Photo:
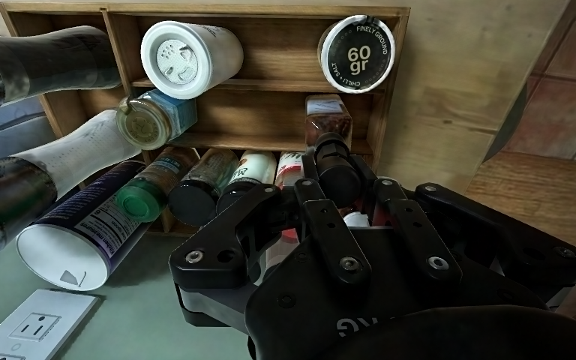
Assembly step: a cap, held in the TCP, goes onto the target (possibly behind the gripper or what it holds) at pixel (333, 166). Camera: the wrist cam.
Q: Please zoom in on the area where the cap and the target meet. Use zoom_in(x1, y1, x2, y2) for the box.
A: zoom_in(280, 120, 380, 220)
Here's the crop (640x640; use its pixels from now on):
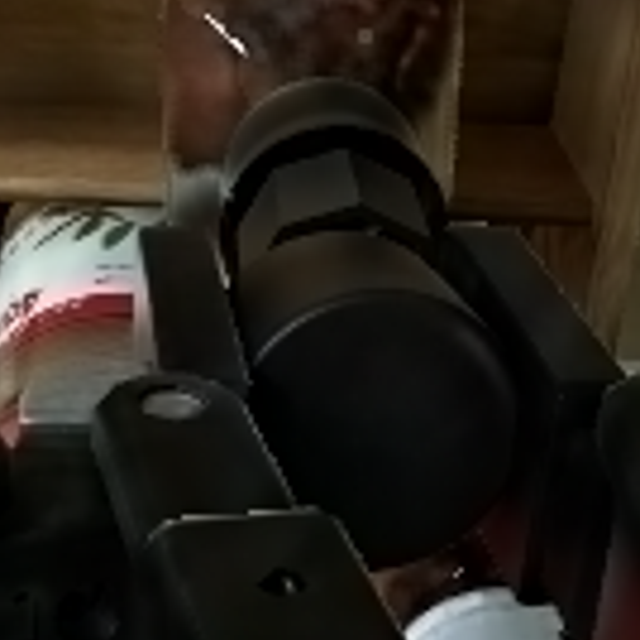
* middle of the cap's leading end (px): (331, 358)
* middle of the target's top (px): (344, 299)
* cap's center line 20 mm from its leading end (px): (375, 438)
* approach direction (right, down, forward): [0.06, -0.49, 0.87]
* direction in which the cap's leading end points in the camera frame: [-0.03, -0.36, 0.93]
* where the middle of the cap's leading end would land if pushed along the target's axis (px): (321, 303)

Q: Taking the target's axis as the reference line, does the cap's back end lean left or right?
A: right

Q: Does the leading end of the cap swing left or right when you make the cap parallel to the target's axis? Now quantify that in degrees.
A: right, 7 degrees

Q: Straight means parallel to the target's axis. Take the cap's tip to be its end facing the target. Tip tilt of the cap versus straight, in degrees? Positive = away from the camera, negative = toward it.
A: +6°

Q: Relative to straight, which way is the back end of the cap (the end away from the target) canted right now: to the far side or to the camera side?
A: Camera side
